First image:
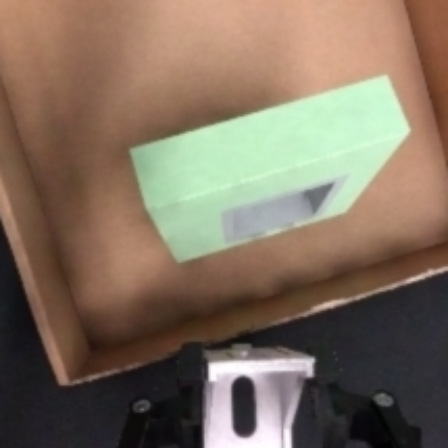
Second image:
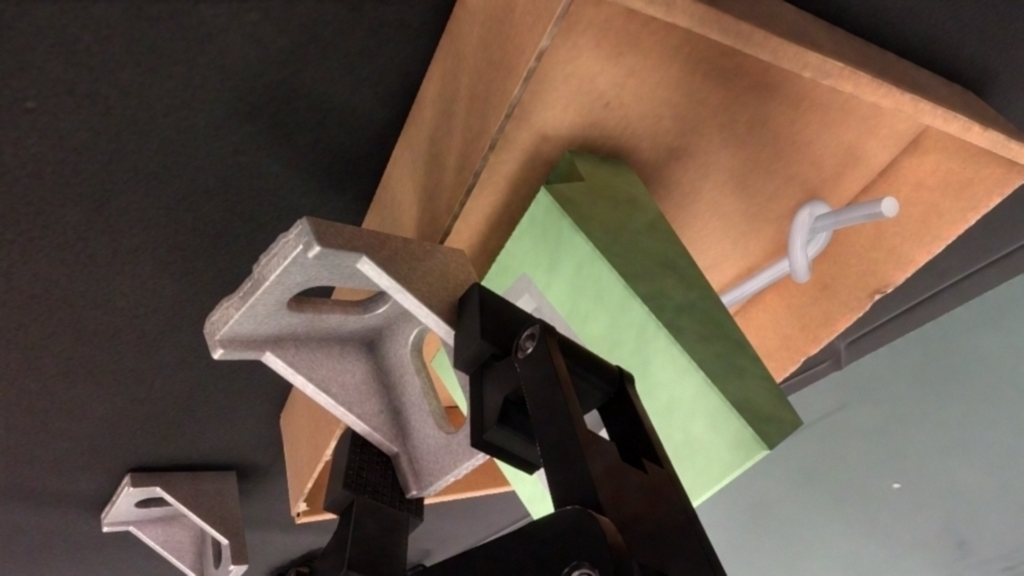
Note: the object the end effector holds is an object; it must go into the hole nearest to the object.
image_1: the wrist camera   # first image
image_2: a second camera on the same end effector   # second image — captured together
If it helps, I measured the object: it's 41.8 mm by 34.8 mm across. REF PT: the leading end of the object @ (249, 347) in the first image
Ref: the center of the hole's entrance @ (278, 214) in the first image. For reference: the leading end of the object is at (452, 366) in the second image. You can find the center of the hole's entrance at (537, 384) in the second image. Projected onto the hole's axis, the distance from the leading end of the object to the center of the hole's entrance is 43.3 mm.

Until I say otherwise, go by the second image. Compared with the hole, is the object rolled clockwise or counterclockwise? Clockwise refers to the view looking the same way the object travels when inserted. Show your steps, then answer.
Across its leading end, its midline runs from (424, 299) to (484, 441)
Matched to the hole, that would run from (417, 305) to (491, 435)
So it's rolled about 8° clockwise
Answer: Clockwise

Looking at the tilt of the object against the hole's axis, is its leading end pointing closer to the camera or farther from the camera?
Farther

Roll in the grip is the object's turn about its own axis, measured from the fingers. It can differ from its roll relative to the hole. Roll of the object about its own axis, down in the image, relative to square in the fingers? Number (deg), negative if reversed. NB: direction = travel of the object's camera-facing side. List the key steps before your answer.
Across its leading end, its midline runs from (424, 299) to (484, 441)
Square in the fingers, that would run from (417, 306) to (492, 435)
So it's rolled about 9° down in the image
Answer: 9

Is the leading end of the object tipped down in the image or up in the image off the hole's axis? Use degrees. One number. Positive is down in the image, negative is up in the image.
11

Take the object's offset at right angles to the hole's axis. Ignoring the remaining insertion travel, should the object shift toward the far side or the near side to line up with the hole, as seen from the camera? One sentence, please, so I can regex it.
It should shift toward the far side.
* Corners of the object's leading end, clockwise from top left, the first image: (230, 344), (250, 343), (271, 351), (247, 352)
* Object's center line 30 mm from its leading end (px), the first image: (252, 434)
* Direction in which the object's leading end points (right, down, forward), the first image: [-0.03, -0.99, 0.12]
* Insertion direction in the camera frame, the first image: [-0.29, -0.93, 0.22]
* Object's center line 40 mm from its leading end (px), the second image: (284, 370)
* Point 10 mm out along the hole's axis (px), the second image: (512, 394)
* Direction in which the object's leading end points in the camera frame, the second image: [0.61, 0.08, 0.79]
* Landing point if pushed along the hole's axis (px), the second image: (580, 323)
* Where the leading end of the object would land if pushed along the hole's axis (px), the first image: (214, 234)
